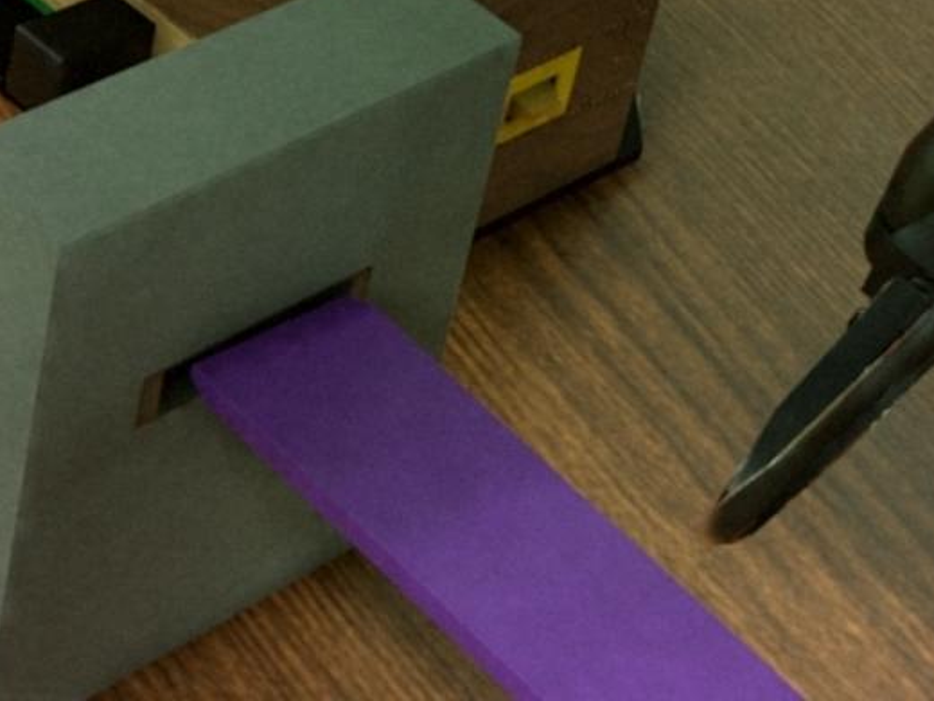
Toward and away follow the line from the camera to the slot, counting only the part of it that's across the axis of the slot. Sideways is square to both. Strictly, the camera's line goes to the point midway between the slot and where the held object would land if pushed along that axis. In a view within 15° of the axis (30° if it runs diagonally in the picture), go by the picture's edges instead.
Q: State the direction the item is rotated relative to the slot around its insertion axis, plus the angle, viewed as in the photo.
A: clockwise, 3°
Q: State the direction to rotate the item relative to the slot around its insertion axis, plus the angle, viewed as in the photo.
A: counterclockwise, 3°
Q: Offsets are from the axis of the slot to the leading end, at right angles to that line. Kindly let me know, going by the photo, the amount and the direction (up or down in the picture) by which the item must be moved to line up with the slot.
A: Down, 2.6 mm
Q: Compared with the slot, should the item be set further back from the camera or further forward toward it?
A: Further back
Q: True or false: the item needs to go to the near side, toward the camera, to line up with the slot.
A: False
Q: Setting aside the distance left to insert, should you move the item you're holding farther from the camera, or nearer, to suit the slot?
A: Farther
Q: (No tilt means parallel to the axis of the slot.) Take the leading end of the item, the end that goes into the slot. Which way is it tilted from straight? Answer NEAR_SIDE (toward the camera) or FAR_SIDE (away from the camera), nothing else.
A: NEAR_SIDE
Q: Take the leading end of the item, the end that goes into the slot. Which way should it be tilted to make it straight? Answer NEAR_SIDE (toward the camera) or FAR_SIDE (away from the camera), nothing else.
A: FAR_SIDE
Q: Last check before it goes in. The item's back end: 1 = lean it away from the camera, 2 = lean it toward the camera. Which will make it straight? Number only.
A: 2
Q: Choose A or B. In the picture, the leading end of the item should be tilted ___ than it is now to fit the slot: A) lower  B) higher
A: A
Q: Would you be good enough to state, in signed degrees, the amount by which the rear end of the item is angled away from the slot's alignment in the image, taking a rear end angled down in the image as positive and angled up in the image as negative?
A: +3°
